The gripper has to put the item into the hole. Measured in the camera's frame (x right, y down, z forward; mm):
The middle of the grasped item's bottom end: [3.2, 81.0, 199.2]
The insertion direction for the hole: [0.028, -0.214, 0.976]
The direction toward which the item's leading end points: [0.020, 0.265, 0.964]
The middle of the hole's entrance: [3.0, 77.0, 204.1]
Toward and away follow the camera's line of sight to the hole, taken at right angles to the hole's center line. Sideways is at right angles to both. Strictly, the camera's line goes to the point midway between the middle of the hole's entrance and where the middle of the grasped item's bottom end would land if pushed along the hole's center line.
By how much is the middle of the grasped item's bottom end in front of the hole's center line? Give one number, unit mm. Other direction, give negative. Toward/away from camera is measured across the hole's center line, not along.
-3
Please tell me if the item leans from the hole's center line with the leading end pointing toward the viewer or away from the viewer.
away
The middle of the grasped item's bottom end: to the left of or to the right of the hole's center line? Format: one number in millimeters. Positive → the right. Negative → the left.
0
